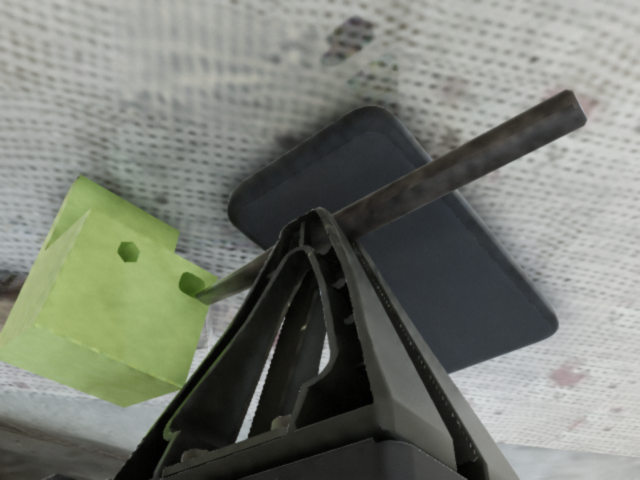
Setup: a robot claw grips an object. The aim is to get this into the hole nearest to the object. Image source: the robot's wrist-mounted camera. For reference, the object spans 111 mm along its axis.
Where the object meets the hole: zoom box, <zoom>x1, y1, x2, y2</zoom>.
<zoom>150, 230, 300, 380</zoom>
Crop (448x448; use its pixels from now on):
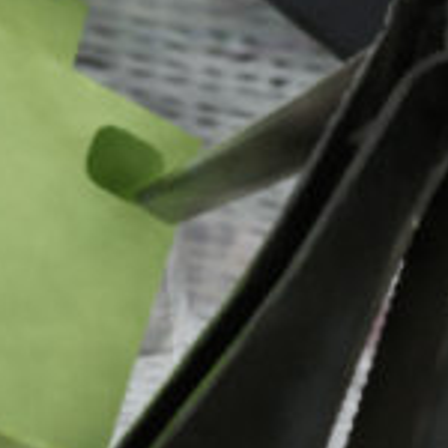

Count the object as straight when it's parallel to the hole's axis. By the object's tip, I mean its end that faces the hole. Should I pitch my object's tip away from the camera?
Yes.

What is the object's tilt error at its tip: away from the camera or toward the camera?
The tip is off by 14° toward the camera.

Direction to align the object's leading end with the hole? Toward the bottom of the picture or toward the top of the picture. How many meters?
up, 0.0052 m

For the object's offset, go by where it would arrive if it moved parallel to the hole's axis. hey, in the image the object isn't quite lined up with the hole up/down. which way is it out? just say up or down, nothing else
down

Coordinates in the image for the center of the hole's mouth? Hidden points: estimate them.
[125, 165]

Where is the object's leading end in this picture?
[156, 209]

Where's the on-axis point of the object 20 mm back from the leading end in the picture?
[303, 132]

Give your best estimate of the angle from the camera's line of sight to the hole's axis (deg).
35 degrees

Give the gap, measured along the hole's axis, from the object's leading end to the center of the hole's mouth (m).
0.0034 m

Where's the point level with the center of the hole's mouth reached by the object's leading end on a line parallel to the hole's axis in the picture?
[137, 218]

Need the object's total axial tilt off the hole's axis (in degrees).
14 degrees
